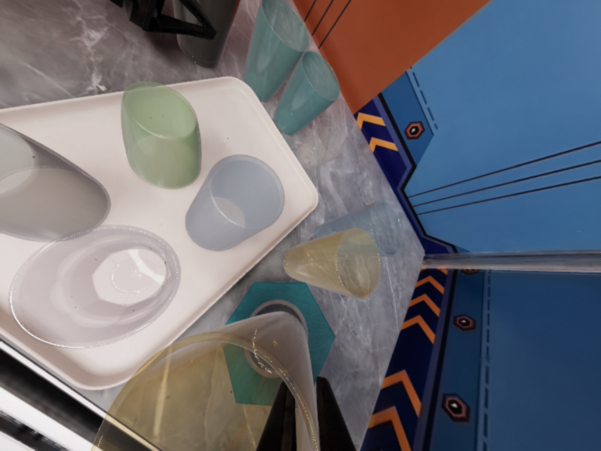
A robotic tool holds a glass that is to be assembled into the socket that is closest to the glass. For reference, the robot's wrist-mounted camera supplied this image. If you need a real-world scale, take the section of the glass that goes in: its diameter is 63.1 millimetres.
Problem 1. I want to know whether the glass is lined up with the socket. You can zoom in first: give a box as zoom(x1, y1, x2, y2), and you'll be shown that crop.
zoom(160, 191, 420, 451)
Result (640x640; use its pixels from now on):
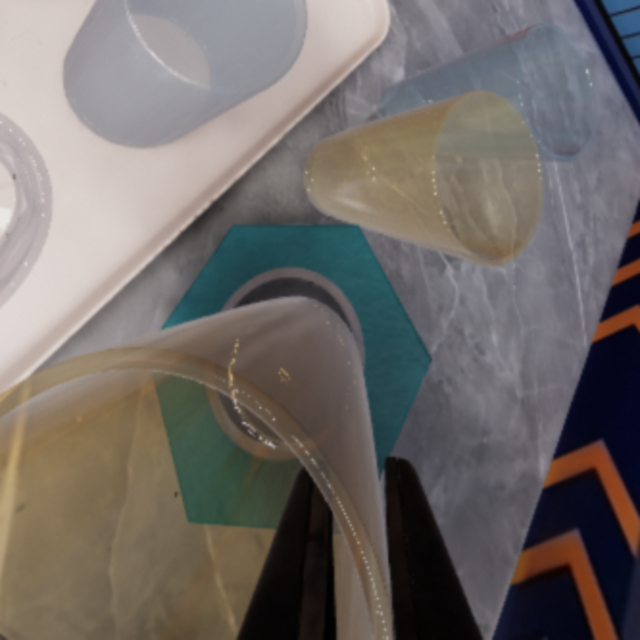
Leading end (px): [294, 369]
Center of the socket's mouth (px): [283, 354]
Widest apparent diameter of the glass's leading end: 155 px
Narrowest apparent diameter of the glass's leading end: 132 px
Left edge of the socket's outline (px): [215, 354]
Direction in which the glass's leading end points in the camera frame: [0.09, 0.30, 0.95]
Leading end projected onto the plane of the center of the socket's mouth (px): [298, 368]
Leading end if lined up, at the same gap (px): [278, 355]
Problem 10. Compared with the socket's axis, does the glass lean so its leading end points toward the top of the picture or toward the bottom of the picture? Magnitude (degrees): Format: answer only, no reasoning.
Up, 13°
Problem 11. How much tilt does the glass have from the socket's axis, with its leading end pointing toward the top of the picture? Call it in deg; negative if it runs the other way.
13
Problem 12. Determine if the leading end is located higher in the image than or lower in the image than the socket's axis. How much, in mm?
Lower, 5.5 mm
